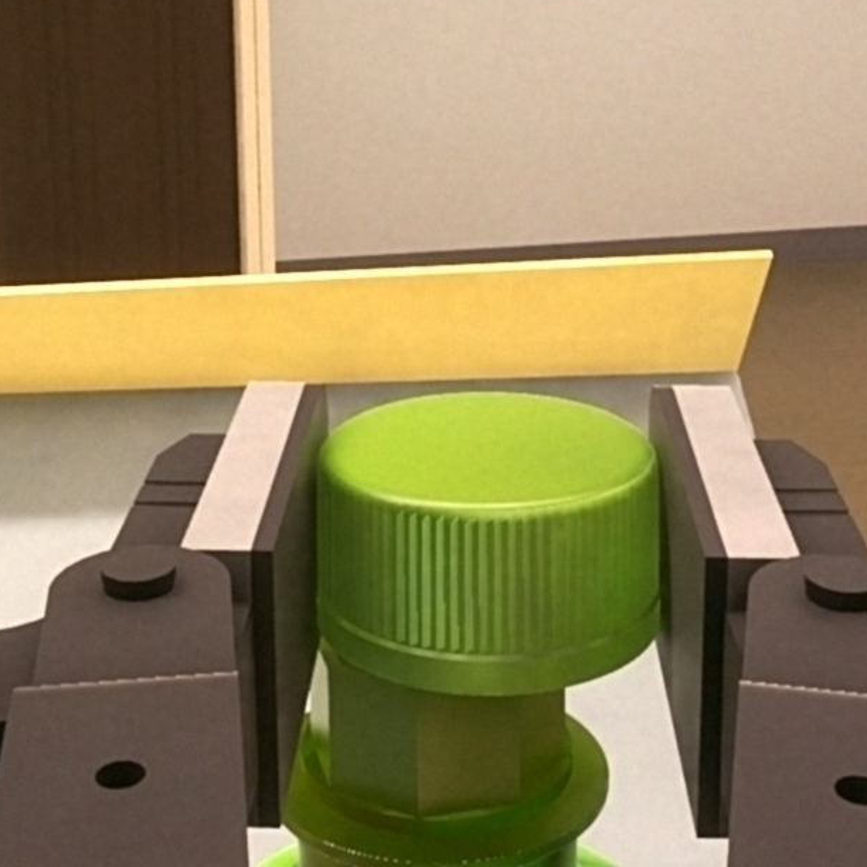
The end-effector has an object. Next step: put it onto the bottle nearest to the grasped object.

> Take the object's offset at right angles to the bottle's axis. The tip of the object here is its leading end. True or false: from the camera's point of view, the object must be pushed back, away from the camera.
True
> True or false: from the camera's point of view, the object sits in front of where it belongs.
True
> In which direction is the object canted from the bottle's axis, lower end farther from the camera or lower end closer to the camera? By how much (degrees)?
0°
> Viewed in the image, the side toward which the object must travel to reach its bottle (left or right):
Left
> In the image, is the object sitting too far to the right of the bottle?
Yes
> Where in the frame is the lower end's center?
[487, 613]
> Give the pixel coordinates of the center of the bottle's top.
[436, 631]
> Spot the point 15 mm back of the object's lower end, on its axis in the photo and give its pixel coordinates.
[486, 451]
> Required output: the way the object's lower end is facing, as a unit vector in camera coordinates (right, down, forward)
[0.01, 0.98, 0.18]
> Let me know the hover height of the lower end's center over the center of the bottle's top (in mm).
8 mm
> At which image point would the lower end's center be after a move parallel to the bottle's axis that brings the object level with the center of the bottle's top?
[487, 695]
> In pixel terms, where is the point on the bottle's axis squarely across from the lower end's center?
[435, 554]
